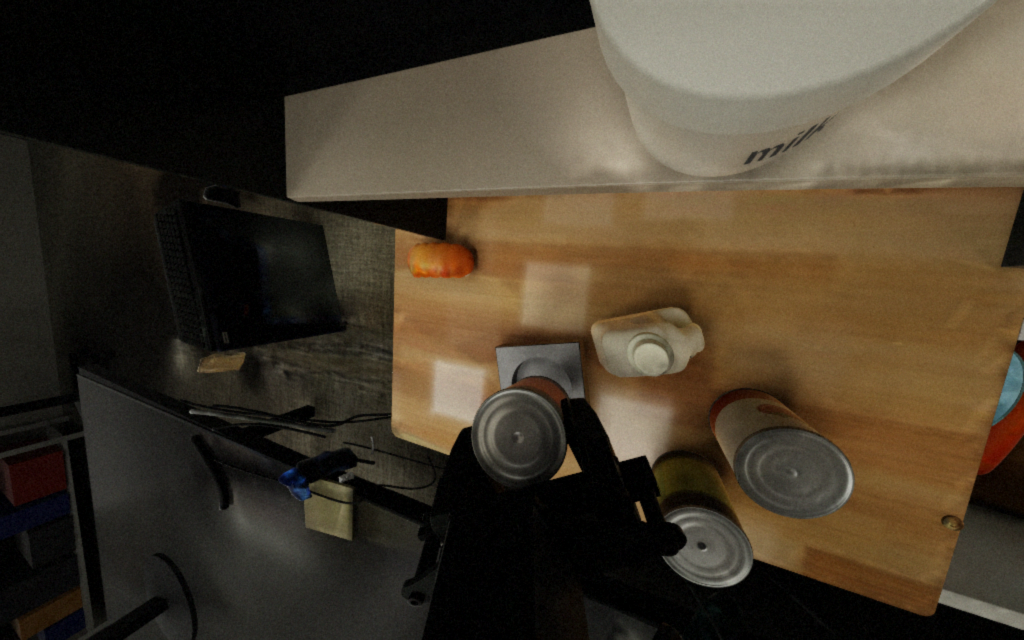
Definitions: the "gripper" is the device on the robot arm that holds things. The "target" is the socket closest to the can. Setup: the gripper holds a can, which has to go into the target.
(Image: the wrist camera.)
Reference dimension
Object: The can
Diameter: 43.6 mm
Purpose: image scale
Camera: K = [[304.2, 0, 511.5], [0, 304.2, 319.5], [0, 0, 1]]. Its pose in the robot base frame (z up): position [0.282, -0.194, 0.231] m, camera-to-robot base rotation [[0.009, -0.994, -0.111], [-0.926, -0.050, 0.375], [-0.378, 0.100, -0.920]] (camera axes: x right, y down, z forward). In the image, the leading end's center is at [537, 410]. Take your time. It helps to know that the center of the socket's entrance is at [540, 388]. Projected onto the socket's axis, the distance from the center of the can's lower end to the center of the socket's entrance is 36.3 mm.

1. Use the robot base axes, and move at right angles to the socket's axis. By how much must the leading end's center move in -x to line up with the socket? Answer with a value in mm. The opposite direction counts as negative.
-1.7

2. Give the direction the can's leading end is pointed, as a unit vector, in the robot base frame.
[-0.19, 0.15, -0.97]

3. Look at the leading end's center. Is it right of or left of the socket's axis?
right

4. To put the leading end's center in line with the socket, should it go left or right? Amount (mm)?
9.1 mm left

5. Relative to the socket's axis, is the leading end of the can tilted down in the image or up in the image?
down

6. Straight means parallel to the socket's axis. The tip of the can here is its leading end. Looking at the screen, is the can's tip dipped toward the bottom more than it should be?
Yes

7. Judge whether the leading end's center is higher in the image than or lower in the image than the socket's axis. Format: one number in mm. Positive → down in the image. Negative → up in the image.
1.8

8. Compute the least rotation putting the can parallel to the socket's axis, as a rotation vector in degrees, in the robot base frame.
[-8, -11, 0]

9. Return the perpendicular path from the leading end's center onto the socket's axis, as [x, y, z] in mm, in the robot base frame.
[1.7, 9.1, 0.0]

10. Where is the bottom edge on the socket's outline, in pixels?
[540, 418]

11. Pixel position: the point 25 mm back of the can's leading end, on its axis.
[530, 419]

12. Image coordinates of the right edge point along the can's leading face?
[572, 414]

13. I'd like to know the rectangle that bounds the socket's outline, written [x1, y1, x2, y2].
[511, 357, 571, 418]

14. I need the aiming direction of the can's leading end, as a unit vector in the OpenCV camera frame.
[0.23, 0.09, 0.97]

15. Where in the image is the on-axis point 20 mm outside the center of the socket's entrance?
[532, 396]

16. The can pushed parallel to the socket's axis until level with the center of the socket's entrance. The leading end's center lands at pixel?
[552, 391]

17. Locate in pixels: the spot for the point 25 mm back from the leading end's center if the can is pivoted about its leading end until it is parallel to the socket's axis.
[524, 426]
